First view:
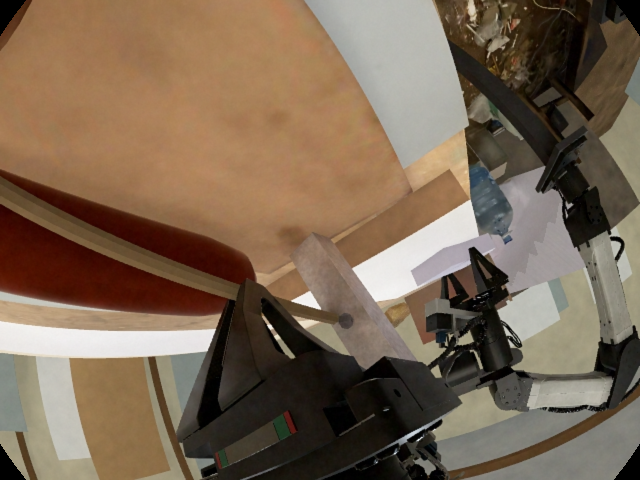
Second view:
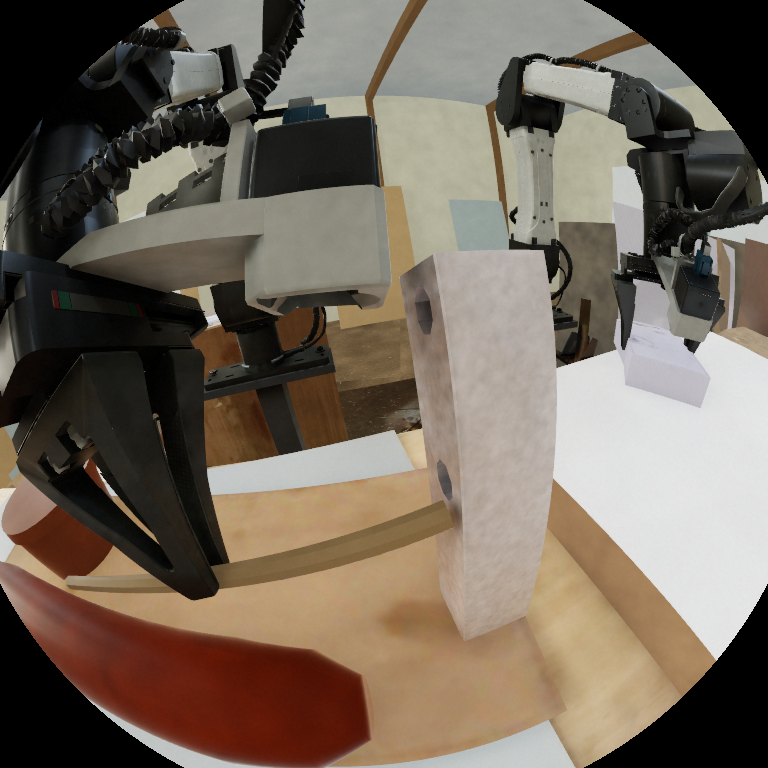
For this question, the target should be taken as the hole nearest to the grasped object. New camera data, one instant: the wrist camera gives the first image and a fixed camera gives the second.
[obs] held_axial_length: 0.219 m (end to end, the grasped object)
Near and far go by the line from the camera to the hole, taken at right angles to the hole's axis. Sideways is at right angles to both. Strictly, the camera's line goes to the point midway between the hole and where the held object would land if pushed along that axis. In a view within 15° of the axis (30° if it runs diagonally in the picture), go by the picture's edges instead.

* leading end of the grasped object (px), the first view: x=333, y=318
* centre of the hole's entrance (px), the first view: x=345, y=320
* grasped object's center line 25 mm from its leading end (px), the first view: x=314, y=314
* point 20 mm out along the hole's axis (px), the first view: x=332, y=323
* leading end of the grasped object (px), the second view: x=448, y=513
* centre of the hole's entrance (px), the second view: x=444, y=480
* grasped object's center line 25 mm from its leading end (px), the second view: x=366, y=544
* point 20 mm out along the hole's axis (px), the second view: x=377, y=497
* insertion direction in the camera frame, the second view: [0.97, -0.20, 0.14]
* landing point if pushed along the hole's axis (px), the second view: x=454, y=511
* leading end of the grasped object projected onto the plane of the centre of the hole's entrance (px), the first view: x=334, y=318
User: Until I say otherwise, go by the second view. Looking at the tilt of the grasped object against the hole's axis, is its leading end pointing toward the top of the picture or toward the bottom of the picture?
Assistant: up
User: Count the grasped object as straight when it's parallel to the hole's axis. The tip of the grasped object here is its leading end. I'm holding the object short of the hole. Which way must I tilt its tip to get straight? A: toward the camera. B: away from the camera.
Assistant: B
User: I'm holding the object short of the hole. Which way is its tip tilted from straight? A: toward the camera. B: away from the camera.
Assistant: A
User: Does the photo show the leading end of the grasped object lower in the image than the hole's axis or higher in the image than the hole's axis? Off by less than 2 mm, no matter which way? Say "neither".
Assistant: lower
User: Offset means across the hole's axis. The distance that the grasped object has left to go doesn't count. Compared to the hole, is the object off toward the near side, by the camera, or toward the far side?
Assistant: Toward the near side, 1.5 mm.
